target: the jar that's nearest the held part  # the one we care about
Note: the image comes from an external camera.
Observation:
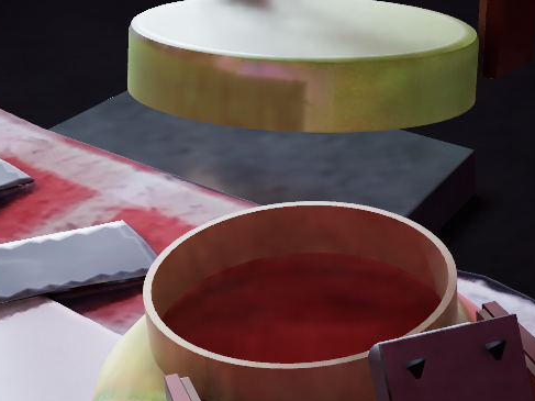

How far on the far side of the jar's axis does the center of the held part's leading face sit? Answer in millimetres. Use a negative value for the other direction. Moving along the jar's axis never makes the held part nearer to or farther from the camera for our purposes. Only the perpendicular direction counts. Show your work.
Leading end at (300, 90), jar at (298, 278)
Gap along the axis ≈ 44.7 mm
Pushed straight on, it lands at (311, 247)
Its miss has a component of 30.1 px further from the camera
Scale that way ≈ 2.06 px/mm
Offset = 30.1 / 2.06 = 14.6 mm
=> 14.6

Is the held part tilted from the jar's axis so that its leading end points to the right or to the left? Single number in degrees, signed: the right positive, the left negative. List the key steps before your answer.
Leading end at (300, 90)
10 mm back along its center line: (302, 49)
If it were straight, that would be at (298, 52)
The difference has a component of 4.6 px to the right
At about 4.16 px/mm, that's 4.6 / 4.16 = 1.1 mm
Its tail end leans asin(1.1 / 10) = 6° that way, so its leading end points to the left
=> -6

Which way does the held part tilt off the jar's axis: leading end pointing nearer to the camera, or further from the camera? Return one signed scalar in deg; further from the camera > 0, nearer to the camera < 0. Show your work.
Leading end at (300, 90)
10 mm back along its center line: (302, 49)
If it were straight, that would be at (298, 52)
The difference has a component of 3.9 px further from the camera
At about 1.74 px/mm, that's 3.9 / 1.74 = 2.2 mm
Its tail end leans asin(2.2 / 10) = 13° that way, so its leading end points nearer to the camera
=> -13

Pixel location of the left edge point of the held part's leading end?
(128, 84)

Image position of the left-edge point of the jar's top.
(141, 289)

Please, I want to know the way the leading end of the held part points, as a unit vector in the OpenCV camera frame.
[-0.02, 0.95, 0.31]

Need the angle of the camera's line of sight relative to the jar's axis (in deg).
58
